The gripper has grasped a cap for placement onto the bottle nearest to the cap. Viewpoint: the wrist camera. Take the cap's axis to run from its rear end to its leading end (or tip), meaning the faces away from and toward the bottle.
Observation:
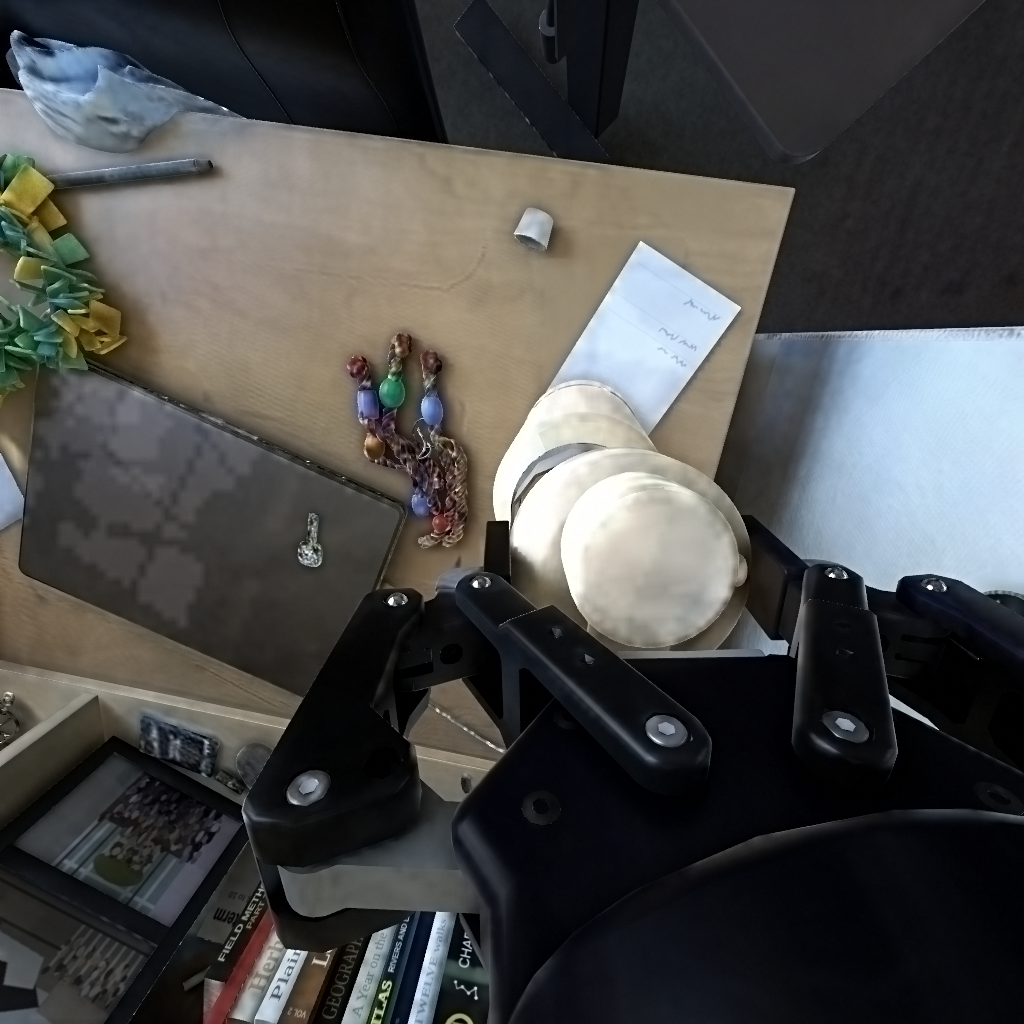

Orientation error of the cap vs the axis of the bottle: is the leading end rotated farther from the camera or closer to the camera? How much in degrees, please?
5 degrees farther
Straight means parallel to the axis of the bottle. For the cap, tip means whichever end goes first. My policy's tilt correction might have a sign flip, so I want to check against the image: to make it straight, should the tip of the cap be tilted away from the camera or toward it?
The tip should be tilted toward the camera.
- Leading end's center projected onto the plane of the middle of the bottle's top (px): (606,504)
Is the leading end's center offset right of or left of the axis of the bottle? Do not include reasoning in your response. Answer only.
Right
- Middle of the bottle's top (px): (580,530)
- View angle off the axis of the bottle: 20 degrees
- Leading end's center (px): (615,553)
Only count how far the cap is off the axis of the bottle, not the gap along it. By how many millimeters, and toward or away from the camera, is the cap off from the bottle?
10.9 mm toward the camera.
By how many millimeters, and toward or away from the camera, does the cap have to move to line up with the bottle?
10.9 mm away from the camera.
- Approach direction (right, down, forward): [0.12, -0.31, 0.94]
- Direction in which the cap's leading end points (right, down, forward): [0.01, -0.22, 0.98]
